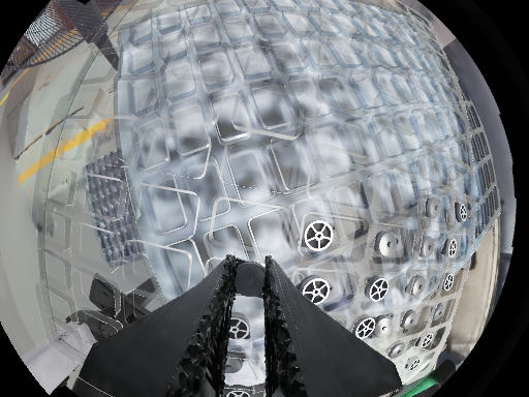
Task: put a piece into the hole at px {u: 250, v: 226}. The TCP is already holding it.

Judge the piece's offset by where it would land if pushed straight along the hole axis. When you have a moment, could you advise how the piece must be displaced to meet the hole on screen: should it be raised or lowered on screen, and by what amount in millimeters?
Raised, 27 mm

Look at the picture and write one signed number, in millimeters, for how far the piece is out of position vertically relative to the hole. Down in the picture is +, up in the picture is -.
+27 mm

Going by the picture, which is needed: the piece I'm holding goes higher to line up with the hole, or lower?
higher
